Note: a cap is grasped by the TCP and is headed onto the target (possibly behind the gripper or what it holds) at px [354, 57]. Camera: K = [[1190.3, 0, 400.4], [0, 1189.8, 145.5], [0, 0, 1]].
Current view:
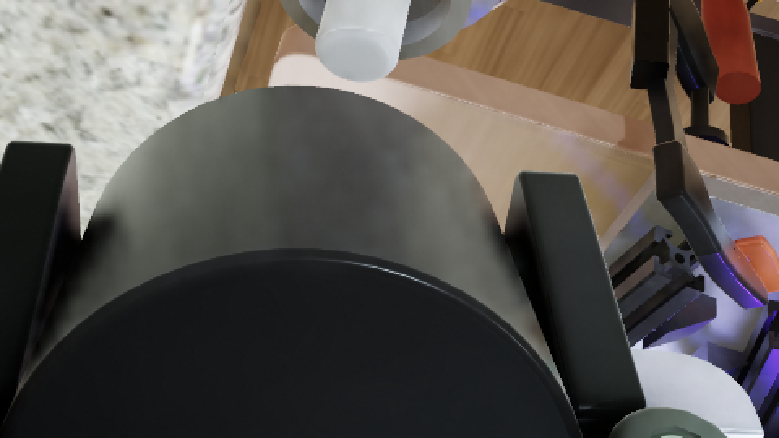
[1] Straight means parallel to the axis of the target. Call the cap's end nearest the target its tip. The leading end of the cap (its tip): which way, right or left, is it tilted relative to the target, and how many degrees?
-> Left, 5.8°
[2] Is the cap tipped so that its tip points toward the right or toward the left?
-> Its tip points toward the left.
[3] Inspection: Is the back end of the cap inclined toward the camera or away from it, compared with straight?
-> The back end is inclined 33.8° toward the camera.
